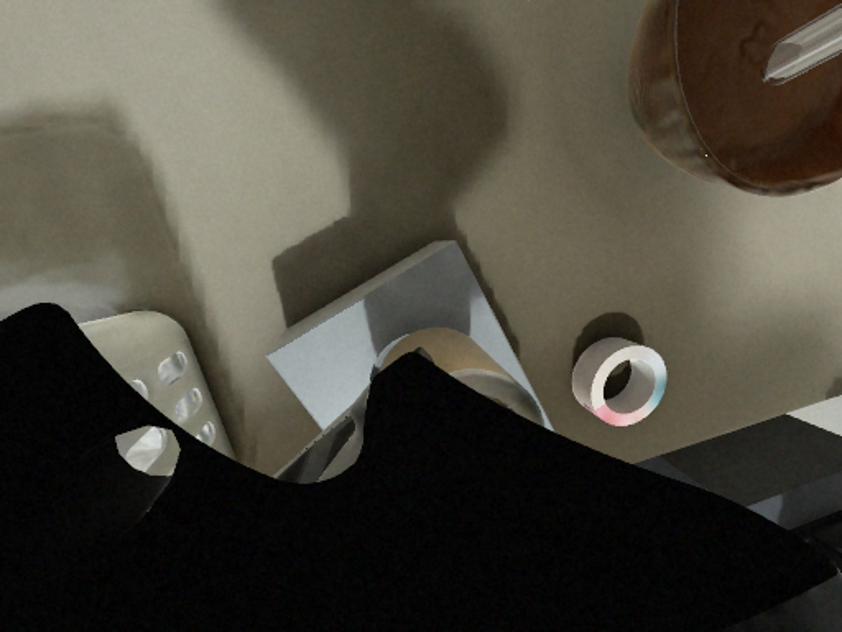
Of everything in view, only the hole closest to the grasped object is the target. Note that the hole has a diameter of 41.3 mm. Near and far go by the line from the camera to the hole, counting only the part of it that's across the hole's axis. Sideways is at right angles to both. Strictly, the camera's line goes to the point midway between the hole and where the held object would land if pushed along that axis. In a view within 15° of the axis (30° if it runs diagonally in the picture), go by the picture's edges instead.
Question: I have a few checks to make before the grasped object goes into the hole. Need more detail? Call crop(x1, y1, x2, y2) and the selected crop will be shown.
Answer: crop(310, 260, 520, 470)
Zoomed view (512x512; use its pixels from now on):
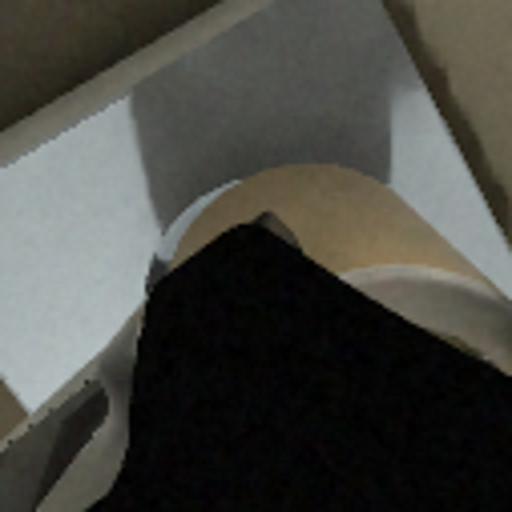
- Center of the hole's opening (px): [271, 294]
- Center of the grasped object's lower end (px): [304, 297]
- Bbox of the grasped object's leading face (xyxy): [164, 164, 438, 422]
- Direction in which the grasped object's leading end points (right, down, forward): [-0.15, -0.21, 0.97]
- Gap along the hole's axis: 17.8 mm
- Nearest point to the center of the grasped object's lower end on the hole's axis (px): [293, 342]
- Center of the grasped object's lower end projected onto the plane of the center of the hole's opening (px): [280, 254]

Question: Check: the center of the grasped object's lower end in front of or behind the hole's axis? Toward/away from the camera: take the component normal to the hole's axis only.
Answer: In front

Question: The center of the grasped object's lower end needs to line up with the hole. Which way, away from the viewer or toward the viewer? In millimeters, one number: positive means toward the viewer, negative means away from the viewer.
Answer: -5.6
